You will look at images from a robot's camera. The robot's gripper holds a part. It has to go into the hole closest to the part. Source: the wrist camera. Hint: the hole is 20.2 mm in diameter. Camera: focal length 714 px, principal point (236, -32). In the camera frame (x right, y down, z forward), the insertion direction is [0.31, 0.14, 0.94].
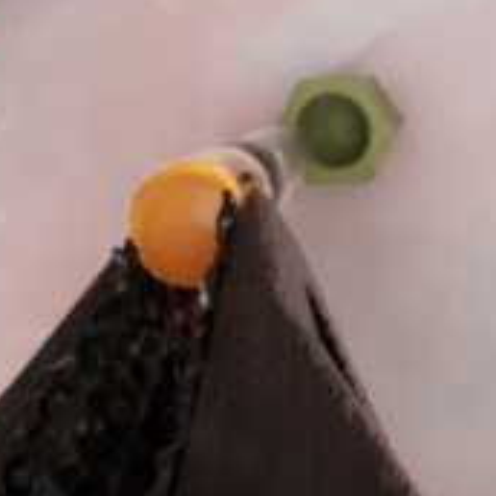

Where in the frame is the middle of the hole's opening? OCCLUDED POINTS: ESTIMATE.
(332, 130)
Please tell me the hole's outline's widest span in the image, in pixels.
78 px
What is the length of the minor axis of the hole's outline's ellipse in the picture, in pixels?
73 px
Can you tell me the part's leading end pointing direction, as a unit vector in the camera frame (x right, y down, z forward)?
[0.20, 0.16, 0.97]
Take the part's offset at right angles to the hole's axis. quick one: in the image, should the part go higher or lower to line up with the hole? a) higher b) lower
a
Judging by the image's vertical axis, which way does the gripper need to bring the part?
Up
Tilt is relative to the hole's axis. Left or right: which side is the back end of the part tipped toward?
Right
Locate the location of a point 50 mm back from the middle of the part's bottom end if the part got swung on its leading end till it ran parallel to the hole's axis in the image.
(206, 189)
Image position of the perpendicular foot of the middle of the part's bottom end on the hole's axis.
(320, 135)
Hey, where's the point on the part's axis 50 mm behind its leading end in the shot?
(237, 186)
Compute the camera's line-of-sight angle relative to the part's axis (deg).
10°
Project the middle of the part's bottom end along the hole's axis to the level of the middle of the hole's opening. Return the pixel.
(291, 152)
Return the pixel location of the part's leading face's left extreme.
(244, 158)
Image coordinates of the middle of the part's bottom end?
(275, 158)
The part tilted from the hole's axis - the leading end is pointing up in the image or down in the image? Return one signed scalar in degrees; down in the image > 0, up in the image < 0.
1
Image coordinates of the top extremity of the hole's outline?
(331, 92)
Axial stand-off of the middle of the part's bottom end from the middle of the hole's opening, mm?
Unclear when looking along the axis: probably 9 to 30 mm. A side view would settle it.
